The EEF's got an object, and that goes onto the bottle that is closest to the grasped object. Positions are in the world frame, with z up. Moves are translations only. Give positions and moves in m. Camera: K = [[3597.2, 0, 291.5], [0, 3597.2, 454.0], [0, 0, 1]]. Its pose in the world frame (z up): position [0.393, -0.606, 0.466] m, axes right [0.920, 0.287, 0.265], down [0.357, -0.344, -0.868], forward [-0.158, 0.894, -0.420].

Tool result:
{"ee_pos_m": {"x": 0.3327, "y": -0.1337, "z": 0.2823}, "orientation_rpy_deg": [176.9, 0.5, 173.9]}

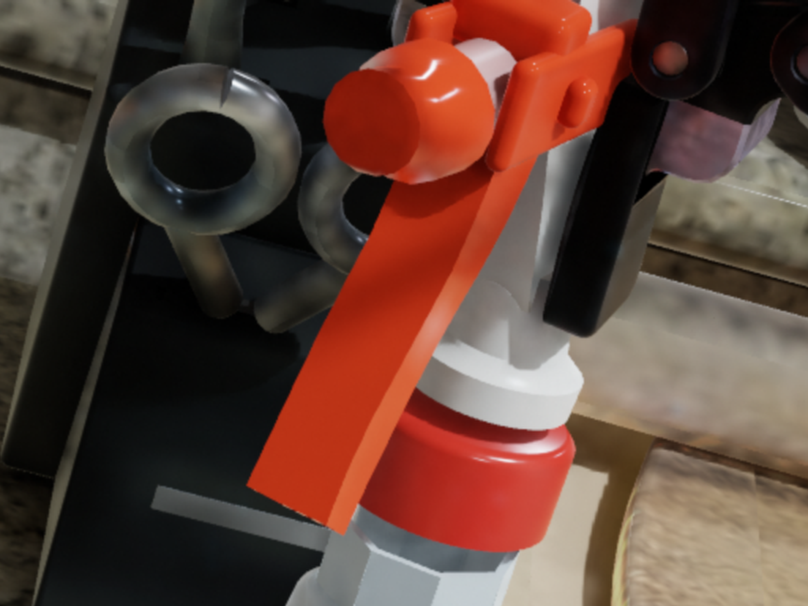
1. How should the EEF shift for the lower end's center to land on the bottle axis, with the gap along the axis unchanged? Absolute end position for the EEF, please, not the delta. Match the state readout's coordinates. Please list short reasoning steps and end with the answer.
Now at {"x": 0.3327, "y": -0.1337, "z": 0.2823}
Move by {"x": 0.0008, "y": -0.0046, "z": 0.0000}
x: 0.3327 + 0.0008 = 0.3335
y: -0.1337 - 0.0046 = -0.1383
z: 0.2823 + 0.0000 = 0.2823
Final answer: {"x": 0.3335, "y": -0.1383, "z": 0.2823}
